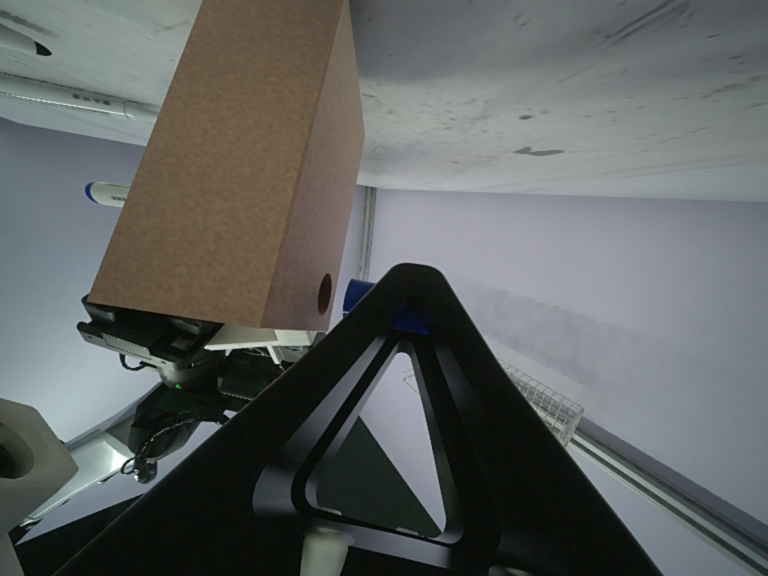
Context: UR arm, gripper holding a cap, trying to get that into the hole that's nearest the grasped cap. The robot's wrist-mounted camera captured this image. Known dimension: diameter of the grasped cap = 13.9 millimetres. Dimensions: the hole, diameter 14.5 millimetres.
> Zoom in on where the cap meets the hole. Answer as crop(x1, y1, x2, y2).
crop(290, 240, 390, 340)
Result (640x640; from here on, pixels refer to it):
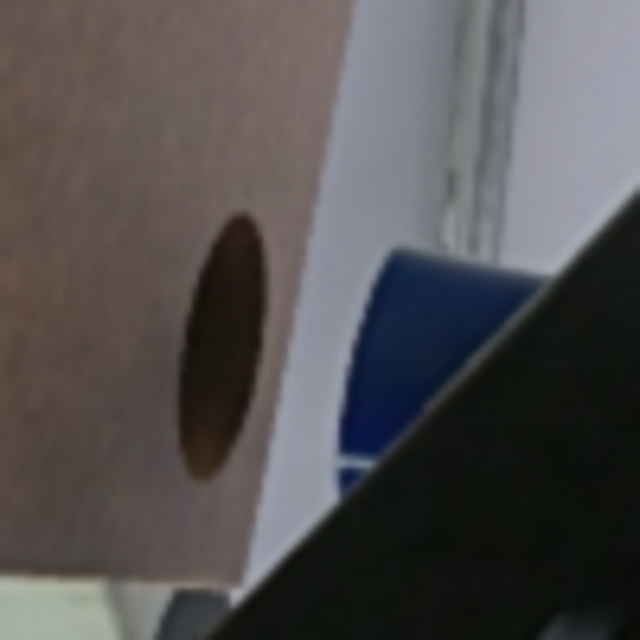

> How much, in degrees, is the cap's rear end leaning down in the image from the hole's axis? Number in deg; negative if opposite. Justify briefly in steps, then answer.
Leading end at (374, 375)
10 mm back along its center line: (563, 412)
If it were straight, that would be at (564, 403)
The difference has a component of 9.3 px down in the image
At about 19.46 px/mm, that's 9.3 / 19.46 = 0.5 mm
Its rear end leans asin(0.5 / 10) = 3° that way, so its leading end points up in the image
Answer: 3

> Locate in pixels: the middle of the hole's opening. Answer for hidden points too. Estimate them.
(225, 348)

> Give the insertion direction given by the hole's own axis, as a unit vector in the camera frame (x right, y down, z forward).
[-0.99, -0.14, 0.05]

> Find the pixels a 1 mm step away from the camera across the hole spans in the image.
5.4

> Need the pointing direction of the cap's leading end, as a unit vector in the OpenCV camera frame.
[-0.98, -0.19, 0.06]

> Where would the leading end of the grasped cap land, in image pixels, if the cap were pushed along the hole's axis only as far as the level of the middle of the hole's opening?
(215, 352)
